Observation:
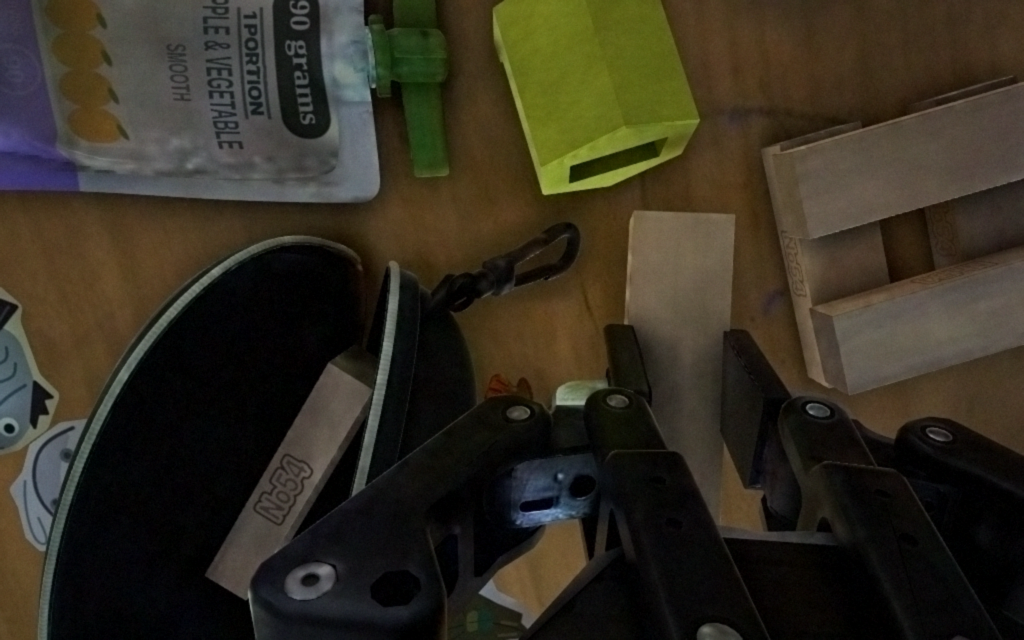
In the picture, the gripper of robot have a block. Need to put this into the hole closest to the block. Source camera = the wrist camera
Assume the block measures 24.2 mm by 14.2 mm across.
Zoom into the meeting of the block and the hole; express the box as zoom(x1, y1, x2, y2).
zoom(430, 0, 970, 540)
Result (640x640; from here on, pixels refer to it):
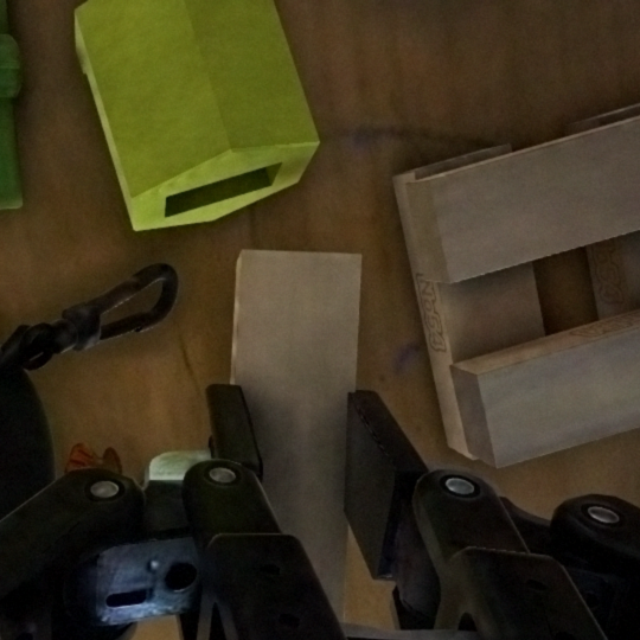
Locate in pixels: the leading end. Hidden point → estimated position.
[296, 257]
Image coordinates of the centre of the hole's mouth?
[220, 191]
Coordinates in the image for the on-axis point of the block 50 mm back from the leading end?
[284, 492]
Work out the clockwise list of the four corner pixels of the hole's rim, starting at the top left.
[166, 196], [282, 161], [271, 185], [164, 218]
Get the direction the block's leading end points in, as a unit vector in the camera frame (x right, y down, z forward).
[0.06, -1.00, 0.03]
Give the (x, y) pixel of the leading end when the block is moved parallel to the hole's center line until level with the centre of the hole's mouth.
[270, 176]
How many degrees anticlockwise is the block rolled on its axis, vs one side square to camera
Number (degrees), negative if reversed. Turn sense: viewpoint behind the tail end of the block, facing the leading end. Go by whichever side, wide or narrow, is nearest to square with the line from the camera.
-8
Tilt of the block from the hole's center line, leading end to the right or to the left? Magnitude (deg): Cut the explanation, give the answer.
right, 20 degrees
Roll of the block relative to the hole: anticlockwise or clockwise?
anticlockwise
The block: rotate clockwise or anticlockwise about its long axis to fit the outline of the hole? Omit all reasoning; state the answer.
clockwise
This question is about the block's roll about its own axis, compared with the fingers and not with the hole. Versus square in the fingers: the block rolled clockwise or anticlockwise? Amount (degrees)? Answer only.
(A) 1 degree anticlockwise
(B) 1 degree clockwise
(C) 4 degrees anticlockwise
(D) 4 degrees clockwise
C
